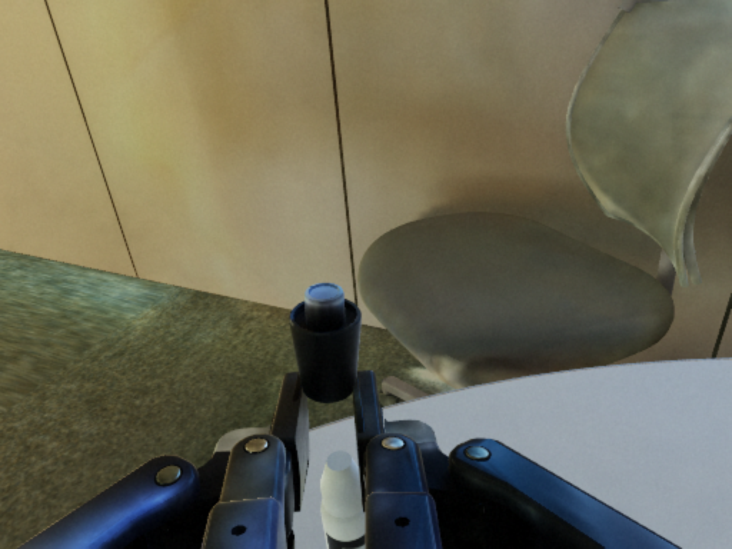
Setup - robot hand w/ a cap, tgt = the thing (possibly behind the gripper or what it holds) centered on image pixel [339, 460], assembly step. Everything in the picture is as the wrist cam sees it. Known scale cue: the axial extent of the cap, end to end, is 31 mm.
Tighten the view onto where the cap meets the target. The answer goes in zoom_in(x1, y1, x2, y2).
zoom_in(210, 249, 510, 549)
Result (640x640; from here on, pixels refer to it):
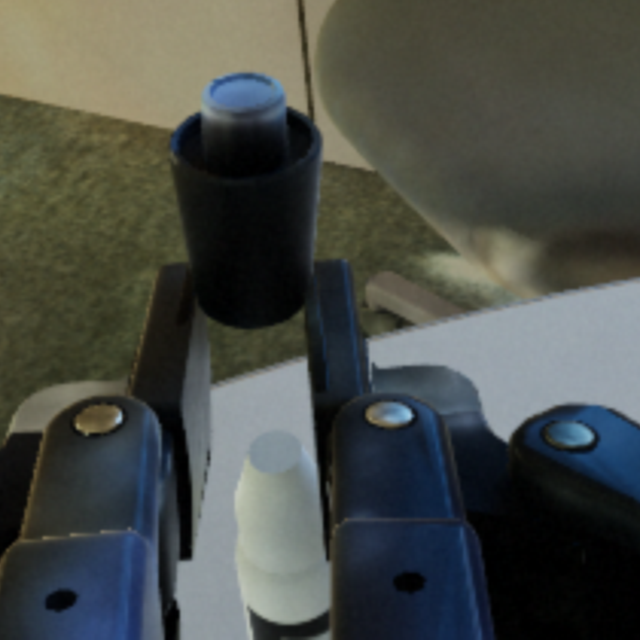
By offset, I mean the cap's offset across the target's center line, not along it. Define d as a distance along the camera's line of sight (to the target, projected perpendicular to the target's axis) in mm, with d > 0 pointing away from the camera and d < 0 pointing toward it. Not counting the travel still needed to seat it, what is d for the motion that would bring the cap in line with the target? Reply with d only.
1.9
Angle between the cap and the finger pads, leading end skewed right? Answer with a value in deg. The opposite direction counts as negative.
-0.7
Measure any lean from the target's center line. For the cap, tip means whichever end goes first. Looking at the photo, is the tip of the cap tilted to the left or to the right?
To the left.
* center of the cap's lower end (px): (253, 291)
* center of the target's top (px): (274, 451)
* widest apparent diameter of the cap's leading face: 117 px
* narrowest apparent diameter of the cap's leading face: 75 px
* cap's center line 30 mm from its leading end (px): (243, 94)
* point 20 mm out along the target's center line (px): (260, 353)
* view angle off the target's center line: 41.3 deg
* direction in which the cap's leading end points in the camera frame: [0.01, 0.88, 0.47]
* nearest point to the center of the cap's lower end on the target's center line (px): (249, 282)
